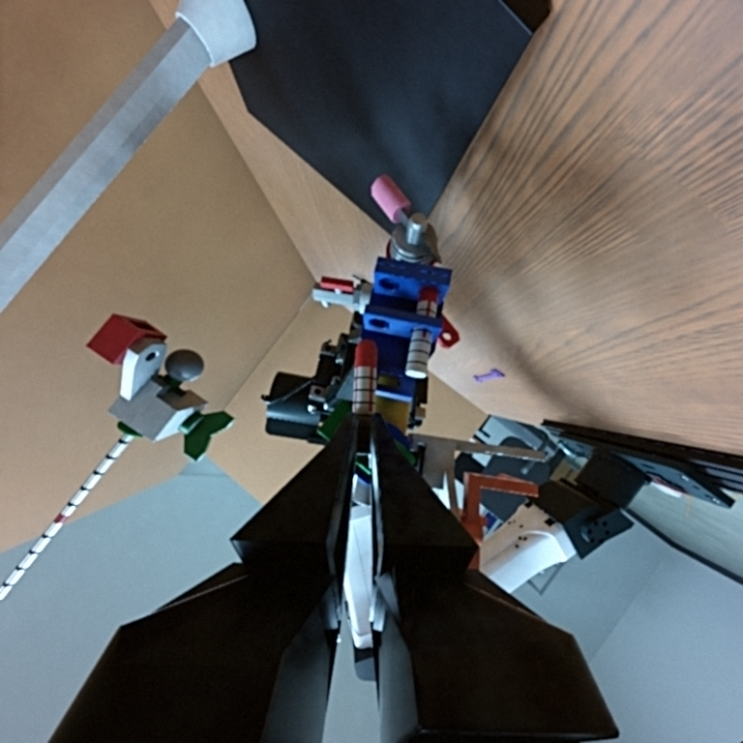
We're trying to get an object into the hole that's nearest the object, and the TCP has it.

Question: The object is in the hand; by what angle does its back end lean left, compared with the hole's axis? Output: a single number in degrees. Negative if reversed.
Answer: -10

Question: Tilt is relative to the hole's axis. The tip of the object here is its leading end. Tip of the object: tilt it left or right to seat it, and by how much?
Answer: Right by 10°

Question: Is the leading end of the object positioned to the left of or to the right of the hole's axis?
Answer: left

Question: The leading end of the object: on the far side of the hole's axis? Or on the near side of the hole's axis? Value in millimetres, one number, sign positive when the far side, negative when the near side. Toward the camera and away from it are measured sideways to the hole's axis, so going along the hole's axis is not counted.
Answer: -6
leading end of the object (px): (366, 342)
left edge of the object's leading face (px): (357, 341)
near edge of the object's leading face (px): (367, 339)
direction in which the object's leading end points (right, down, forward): [0.03, -0.98, 0.21]

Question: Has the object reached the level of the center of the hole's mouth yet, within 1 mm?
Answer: no
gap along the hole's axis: 12 mm
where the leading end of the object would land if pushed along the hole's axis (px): (372, 316)
